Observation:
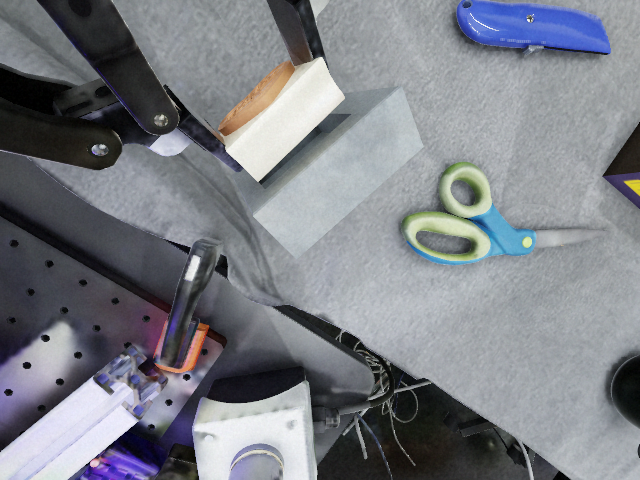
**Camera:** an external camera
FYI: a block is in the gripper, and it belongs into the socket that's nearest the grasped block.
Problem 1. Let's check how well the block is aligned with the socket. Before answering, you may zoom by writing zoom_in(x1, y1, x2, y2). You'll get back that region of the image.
zoom_in(210, 40, 450, 280)
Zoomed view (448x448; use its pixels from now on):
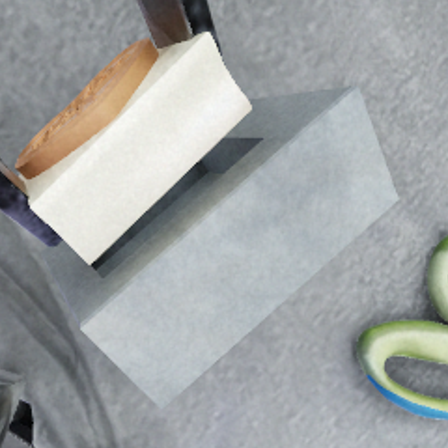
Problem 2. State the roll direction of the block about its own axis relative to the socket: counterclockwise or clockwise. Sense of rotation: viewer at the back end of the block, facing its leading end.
Clockwise
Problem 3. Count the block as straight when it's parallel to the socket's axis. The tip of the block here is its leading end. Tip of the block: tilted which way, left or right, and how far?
4° to the right
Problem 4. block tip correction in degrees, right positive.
-4
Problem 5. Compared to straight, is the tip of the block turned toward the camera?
No
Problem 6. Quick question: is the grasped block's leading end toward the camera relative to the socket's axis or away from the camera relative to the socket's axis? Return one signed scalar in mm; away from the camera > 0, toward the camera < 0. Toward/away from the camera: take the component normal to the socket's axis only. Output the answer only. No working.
-3.7
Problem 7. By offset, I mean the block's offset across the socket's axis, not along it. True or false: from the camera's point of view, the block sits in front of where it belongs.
True
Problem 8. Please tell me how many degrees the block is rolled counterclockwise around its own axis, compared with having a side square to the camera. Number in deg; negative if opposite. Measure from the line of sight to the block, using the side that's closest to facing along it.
7
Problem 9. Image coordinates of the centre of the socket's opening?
(151, 196)
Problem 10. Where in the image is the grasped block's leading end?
(142, 174)
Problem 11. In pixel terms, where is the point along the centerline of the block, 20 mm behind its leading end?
(88, 108)
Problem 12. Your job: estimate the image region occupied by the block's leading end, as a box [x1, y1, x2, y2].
[63, 106, 253, 266]
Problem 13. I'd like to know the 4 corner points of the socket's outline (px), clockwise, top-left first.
(68, 239), (187, 137), (265, 137), (102, 279)
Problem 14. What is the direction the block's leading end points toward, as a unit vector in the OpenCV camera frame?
[0.58, 0.57, 0.59]
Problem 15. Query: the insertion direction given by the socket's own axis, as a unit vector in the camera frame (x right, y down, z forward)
[0.53, 0.62, 0.57]
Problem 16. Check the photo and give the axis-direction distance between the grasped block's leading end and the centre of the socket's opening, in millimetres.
7.1 mm
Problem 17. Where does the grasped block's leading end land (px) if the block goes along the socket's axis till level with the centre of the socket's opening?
(157, 196)
